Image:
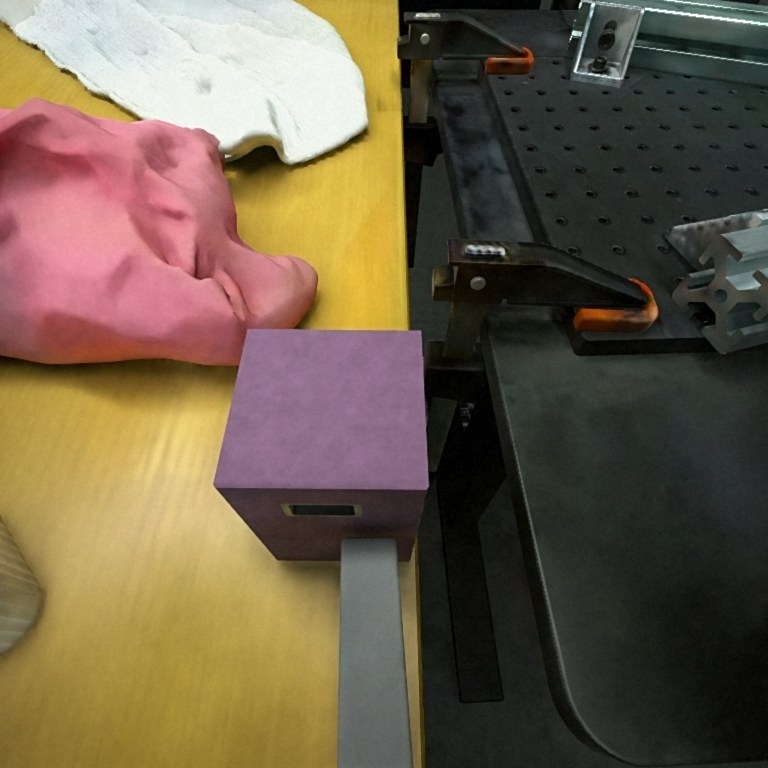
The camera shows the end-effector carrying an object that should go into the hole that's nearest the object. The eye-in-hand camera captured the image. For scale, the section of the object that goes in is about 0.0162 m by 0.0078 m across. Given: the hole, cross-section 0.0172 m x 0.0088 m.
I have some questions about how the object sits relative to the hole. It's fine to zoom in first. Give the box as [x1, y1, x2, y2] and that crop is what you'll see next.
[210, 420, 530, 740]
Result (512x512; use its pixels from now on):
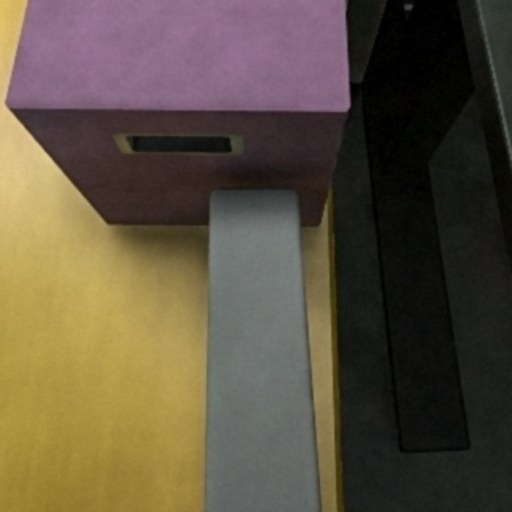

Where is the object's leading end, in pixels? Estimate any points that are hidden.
[253, 194]

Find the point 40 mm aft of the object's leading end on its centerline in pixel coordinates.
[259, 445]

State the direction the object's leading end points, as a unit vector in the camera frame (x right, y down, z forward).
[-0.05, -0.65, 0.76]

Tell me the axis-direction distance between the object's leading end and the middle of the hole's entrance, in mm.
3.3 mm

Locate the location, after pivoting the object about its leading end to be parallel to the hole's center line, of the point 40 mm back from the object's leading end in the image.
[246, 455]

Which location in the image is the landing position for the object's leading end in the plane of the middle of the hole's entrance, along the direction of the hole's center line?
[253, 176]

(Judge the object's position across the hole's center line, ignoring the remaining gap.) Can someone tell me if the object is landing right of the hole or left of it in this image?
It's landing right of it.

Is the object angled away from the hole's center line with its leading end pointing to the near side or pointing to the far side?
Far side

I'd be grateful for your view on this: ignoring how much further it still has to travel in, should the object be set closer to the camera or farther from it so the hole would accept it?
closer

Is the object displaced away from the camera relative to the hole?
Yes

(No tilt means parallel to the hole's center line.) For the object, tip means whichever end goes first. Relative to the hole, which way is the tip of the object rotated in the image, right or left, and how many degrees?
Left, 2 degrees

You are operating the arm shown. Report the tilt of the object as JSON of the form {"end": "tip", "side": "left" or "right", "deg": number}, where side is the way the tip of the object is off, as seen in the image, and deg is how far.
{"end": "tip", "side": "left", "deg": 2}
